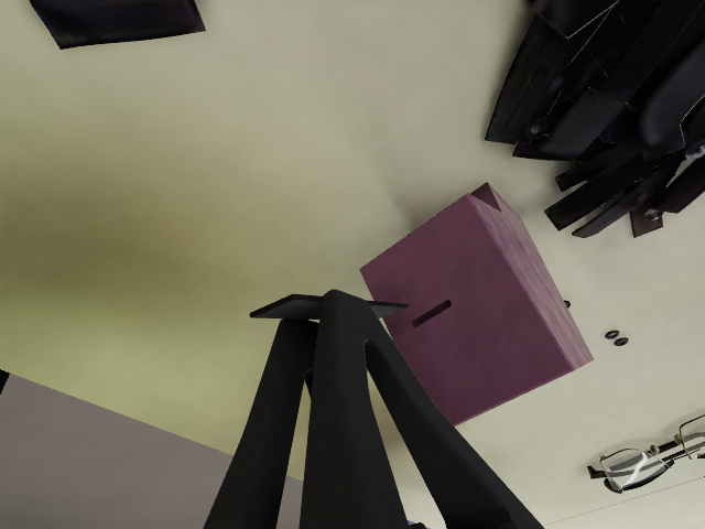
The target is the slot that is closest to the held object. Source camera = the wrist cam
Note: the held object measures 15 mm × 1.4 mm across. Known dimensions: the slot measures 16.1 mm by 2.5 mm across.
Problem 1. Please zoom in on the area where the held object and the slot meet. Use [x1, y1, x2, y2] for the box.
[260, 230, 480, 450]
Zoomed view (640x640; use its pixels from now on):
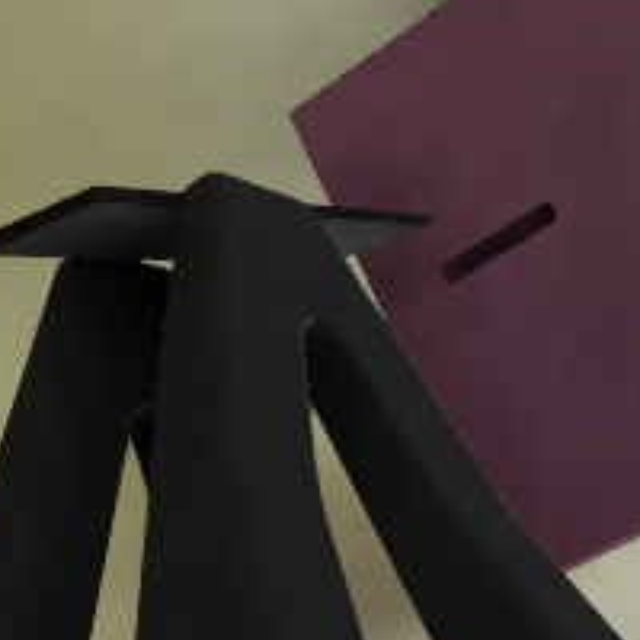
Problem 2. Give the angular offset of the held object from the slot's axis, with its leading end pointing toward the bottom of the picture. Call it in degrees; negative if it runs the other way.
+1.4
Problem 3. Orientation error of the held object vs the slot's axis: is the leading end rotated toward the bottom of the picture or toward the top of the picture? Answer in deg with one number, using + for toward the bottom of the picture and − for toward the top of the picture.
+1.4
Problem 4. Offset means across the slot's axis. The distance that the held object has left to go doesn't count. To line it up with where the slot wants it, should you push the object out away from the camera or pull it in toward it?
Pull in
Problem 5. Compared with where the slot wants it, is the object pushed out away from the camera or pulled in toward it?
Pushed out
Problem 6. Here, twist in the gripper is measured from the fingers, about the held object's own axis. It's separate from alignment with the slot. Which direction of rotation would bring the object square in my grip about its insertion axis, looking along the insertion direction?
Counterclockwise
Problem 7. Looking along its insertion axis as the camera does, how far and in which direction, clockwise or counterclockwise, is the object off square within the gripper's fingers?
It's 6.4° clockwise off square in the fingers.
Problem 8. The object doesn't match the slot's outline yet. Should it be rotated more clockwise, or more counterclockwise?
It should be rotated more counterclockwise.
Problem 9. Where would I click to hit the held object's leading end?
[378, 240]
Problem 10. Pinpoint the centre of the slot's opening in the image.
[497, 243]
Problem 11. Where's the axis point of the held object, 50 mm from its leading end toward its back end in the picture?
[94, 224]
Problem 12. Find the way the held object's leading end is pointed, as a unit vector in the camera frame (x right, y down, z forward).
[0.55, 0.11, 0.83]
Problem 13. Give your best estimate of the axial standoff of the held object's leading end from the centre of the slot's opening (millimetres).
9 mm
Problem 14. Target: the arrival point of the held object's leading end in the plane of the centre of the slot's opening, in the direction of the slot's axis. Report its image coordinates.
[412, 240]
